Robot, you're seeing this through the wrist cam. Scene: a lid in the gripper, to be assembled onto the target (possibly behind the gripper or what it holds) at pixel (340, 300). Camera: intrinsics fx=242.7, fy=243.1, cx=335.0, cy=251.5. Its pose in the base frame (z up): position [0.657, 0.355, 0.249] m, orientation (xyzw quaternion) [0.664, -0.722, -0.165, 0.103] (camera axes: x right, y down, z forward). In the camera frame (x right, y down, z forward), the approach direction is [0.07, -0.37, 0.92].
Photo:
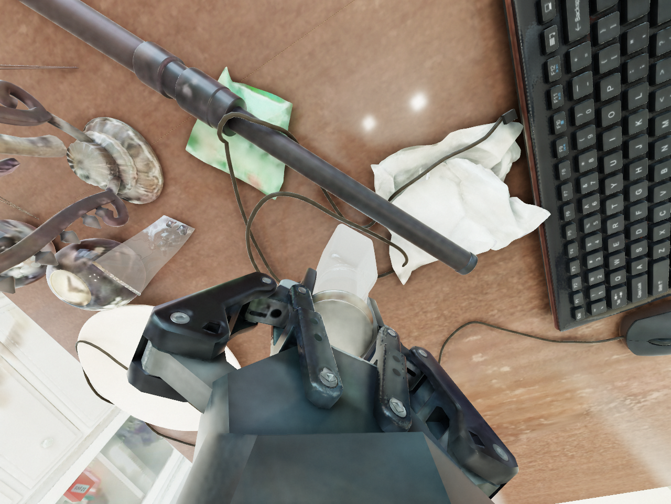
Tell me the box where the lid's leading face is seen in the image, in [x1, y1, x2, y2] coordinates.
[297, 288, 372, 351]
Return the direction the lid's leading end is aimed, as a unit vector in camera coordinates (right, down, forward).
[0.05, -0.35, 0.94]
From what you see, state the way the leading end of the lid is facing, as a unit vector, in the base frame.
[-0.03, 0.02, -1.00]
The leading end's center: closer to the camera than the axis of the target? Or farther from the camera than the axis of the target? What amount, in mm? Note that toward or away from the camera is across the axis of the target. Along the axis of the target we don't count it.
0.2 mm farther
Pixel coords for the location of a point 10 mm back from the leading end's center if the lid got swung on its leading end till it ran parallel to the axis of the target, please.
(333, 333)
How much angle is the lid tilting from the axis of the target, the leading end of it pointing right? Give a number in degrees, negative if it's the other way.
-1
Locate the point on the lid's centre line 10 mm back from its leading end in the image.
(334, 333)
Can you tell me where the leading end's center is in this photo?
(334, 322)
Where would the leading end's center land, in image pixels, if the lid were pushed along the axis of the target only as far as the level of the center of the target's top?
(337, 299)
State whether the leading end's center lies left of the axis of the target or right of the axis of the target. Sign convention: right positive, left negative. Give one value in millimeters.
-2.2
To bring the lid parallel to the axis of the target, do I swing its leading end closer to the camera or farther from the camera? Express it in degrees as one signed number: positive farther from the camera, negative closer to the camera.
-2
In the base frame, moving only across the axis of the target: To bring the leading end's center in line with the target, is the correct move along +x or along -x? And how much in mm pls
0.2 mm -x
